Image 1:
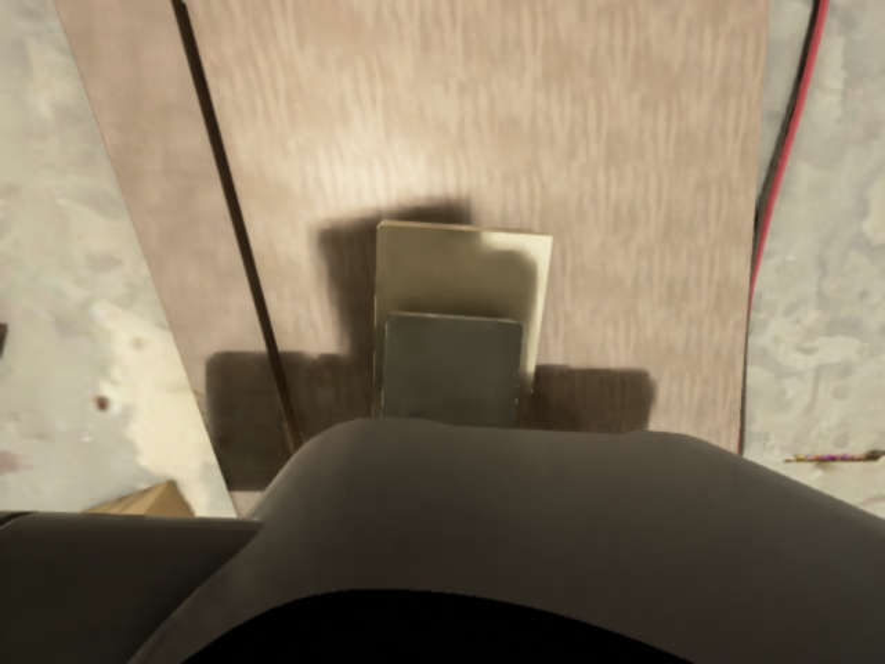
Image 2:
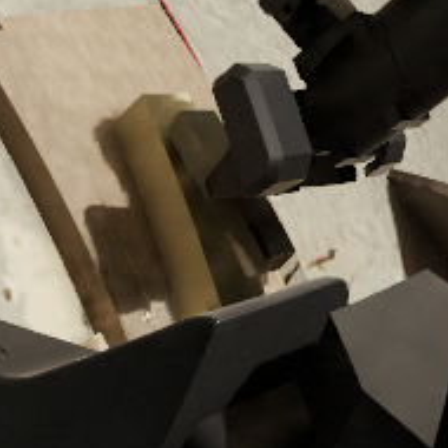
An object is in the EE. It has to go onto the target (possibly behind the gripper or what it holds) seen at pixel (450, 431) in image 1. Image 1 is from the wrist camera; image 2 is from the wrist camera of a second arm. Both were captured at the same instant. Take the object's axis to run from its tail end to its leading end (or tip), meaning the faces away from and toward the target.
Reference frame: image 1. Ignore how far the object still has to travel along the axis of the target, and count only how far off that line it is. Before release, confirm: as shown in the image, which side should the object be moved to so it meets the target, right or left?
Right
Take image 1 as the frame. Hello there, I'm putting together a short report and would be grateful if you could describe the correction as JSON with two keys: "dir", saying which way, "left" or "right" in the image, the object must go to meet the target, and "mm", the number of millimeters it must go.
{"dir": "right", "mm": 7}
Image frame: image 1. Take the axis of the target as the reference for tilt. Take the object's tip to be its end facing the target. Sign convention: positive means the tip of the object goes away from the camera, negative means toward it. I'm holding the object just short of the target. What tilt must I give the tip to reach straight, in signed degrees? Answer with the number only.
-11
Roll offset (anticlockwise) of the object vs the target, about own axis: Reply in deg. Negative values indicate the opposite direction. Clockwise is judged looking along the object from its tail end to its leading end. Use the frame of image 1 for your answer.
-1
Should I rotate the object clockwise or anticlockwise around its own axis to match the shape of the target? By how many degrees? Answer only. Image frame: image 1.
1° anticlockwise
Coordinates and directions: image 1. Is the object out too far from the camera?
Yes
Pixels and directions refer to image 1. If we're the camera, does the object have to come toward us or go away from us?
toward us
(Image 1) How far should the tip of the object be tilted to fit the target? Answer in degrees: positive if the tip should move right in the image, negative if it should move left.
+2°
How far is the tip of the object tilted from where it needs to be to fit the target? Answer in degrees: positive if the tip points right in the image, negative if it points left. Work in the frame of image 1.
-2°
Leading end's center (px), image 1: [438, 469]
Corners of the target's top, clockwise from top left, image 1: [375, 222], [555, 234], [506, 585], [367, 588]
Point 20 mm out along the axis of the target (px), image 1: [457, 461]
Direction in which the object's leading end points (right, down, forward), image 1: [-0.09, -0.10, 0.99]
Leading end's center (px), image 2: [223, 198]
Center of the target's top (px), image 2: [209, 197]
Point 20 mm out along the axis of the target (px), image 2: [230, 181]
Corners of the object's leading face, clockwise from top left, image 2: [165, 130], [199, 128], [279, 270], [247, 278]
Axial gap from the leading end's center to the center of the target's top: 1.4 cm
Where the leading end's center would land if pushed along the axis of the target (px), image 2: [209, 209]
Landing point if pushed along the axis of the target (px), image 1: [435, 448]
